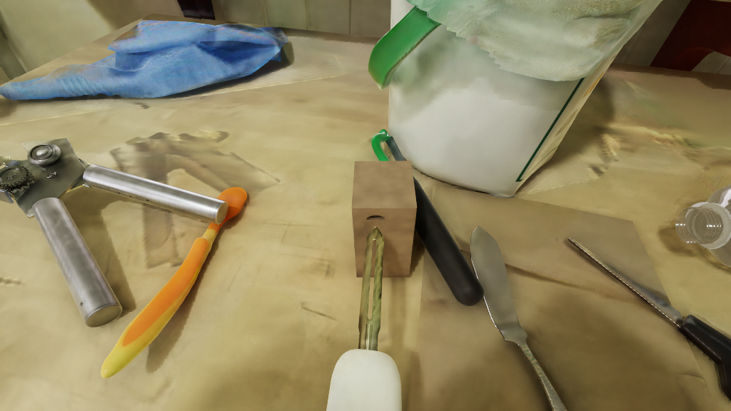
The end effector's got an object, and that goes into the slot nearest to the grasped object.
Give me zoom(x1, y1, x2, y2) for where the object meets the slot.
zoom(340, 180, 440, 280)
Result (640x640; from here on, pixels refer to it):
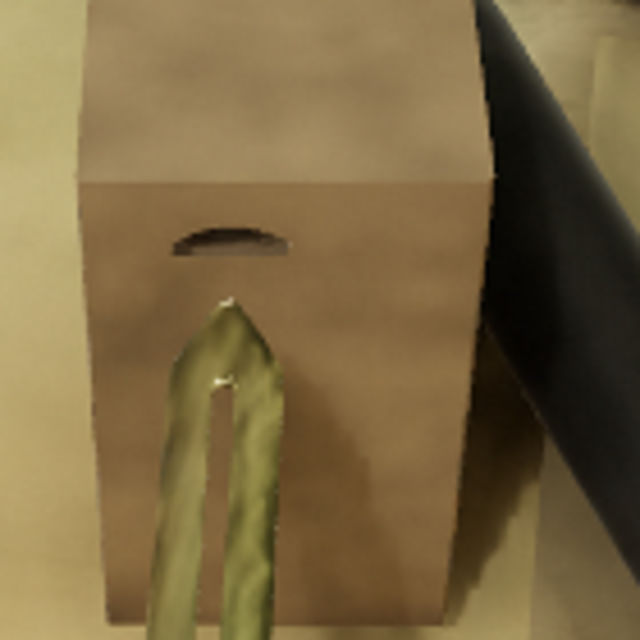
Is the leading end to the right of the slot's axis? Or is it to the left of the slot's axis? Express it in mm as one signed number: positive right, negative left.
0.0
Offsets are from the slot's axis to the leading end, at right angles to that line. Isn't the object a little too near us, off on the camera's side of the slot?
Yes
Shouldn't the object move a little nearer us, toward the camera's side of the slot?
No
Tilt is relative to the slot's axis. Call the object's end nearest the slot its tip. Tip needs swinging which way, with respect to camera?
Away from the camera.
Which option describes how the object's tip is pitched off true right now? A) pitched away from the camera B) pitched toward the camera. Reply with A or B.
B
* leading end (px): (230, 302)
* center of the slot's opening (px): (230, 242)
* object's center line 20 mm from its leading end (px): (216, 493)
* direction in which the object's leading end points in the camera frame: [0.08, -0.74, 0.67]
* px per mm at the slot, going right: 11.0
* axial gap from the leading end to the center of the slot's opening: 9.6 mm
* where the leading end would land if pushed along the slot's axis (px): (229, 224)
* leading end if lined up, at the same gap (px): (230, 320)
